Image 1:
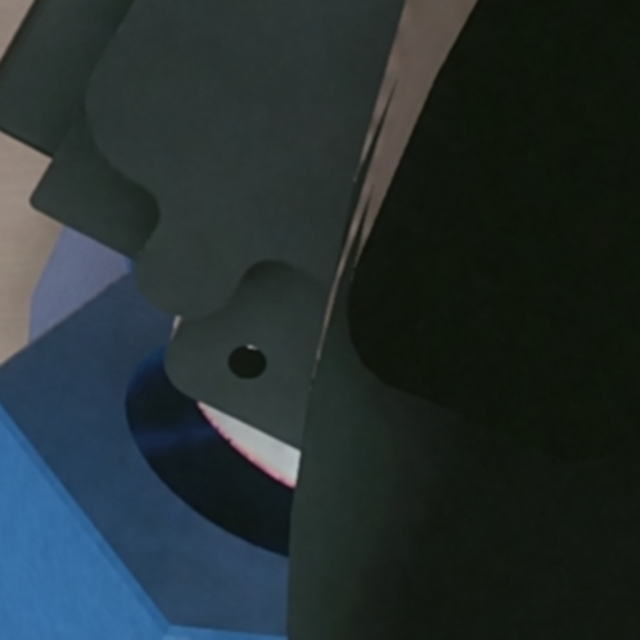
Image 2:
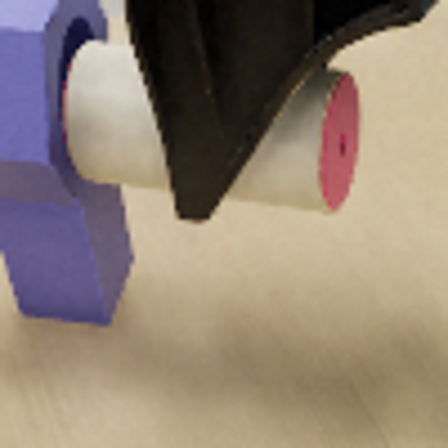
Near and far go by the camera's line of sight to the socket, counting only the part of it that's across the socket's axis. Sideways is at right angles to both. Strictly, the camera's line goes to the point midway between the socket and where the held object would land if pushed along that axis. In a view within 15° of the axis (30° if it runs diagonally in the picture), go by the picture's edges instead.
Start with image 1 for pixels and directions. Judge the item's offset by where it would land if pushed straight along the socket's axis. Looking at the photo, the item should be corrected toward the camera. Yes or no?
Yes
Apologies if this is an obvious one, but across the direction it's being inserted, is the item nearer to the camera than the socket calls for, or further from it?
further
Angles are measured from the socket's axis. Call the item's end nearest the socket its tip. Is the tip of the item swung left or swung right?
It's swung left.
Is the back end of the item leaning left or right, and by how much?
Right, 6°
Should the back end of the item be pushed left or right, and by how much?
Left, 6°
